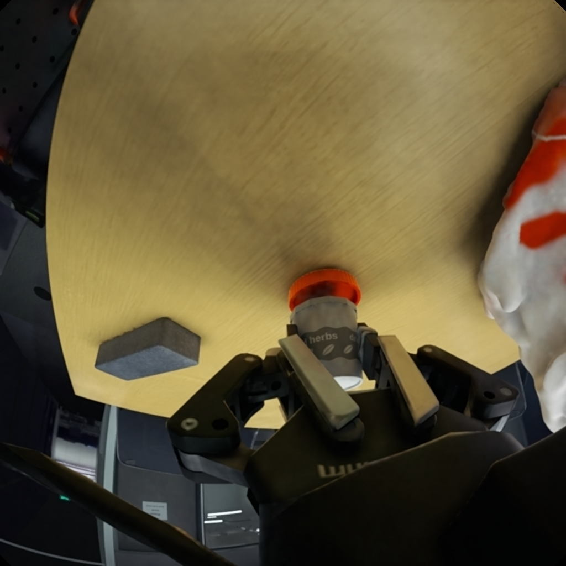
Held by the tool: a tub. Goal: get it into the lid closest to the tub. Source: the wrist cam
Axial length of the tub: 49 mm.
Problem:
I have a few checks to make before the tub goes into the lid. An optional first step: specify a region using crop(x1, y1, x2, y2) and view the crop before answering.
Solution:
crop(230, 250, 400, 420)
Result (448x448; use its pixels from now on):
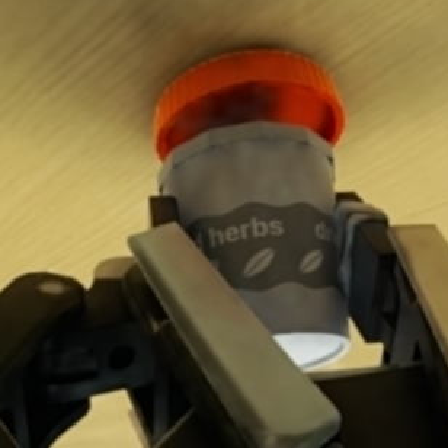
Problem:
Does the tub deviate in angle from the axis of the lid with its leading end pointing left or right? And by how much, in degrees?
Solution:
Right, 1.1°
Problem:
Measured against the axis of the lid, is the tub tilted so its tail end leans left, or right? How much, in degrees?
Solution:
Left, 1.1°
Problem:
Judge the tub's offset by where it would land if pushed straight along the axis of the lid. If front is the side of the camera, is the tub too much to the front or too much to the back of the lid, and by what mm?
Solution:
Too much to the front, 3.0 mm.
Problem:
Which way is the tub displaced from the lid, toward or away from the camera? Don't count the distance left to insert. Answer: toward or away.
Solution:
toward
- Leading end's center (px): x=246, y=171
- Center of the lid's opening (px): x=251, y=139
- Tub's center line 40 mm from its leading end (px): x=266, y=320
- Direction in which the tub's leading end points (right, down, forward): [-0.04, -0.79, 0.61]
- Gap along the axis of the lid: 0.0113 m
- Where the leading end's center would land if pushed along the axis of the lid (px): x=240, y=135
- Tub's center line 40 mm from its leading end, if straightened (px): x=269, y=320
